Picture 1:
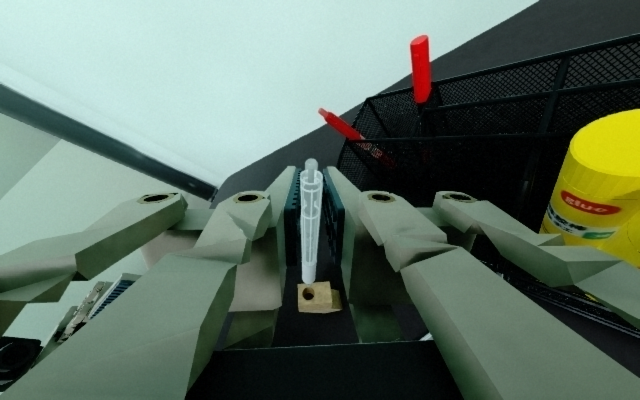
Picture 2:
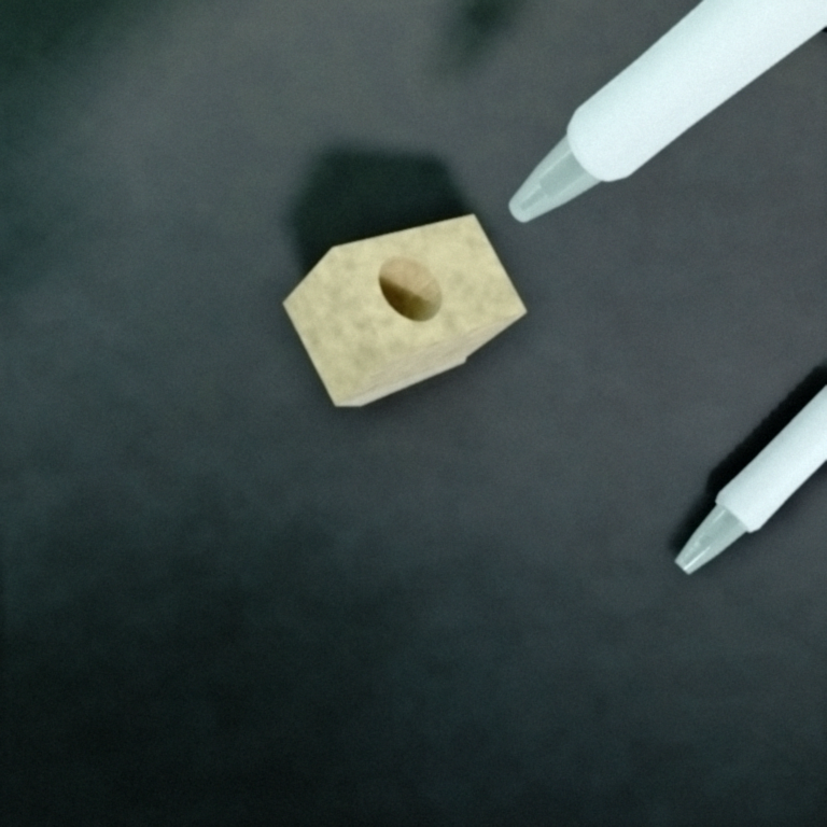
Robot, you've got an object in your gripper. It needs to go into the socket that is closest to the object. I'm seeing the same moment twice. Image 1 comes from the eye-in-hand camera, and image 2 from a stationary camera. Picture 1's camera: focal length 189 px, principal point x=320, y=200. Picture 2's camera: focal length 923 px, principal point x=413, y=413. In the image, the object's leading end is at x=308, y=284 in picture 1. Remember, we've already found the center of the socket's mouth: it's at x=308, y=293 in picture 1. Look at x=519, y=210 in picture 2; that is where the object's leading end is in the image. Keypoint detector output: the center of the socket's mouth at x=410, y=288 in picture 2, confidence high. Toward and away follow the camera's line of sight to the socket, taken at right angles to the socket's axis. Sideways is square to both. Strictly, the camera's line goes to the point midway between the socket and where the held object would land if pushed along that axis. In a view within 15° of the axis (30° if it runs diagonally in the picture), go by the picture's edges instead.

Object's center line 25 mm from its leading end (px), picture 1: x=308, y=274
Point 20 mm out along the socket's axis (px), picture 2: x=473, y=231
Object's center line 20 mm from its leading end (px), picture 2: x=609, y=137
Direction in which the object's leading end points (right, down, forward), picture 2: [-0.55, 0.35, 0.76]
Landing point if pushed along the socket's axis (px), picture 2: x=418, y=299
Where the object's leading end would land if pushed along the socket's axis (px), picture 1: x=308, y=295
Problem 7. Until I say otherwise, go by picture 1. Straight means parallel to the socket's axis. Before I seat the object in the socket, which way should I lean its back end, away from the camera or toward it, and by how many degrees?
Away from the camera, by 2 degrees.
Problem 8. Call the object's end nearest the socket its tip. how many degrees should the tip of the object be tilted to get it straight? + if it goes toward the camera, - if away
+2°
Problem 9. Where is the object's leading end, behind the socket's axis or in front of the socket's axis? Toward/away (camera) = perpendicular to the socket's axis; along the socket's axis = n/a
In front
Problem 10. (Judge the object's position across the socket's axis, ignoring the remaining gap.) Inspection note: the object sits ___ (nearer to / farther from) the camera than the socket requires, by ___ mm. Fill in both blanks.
Nearer to, 2.5 mm
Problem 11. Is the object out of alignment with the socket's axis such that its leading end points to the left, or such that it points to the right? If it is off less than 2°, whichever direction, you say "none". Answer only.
none
